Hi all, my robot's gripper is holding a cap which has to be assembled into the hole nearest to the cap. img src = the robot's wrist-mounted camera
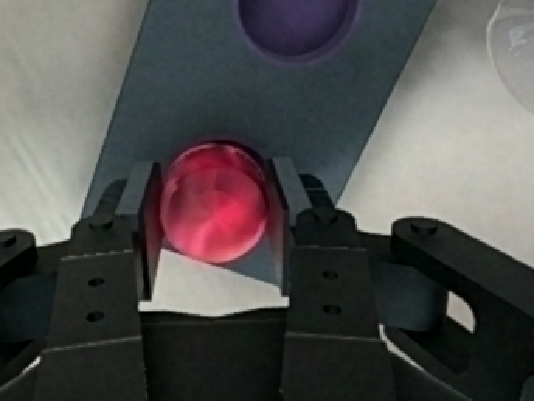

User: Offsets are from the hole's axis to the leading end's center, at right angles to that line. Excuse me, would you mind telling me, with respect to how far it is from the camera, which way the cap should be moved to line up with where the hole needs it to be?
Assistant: Farther from the camera

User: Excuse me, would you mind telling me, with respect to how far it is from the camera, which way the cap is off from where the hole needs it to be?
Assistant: Too near the camera

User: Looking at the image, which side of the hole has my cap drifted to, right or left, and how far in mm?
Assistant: Left, 2.0 mm

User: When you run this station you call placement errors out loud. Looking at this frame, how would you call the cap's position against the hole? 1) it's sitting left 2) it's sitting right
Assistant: 1

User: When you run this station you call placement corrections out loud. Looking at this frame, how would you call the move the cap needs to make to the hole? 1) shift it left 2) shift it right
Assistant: 2
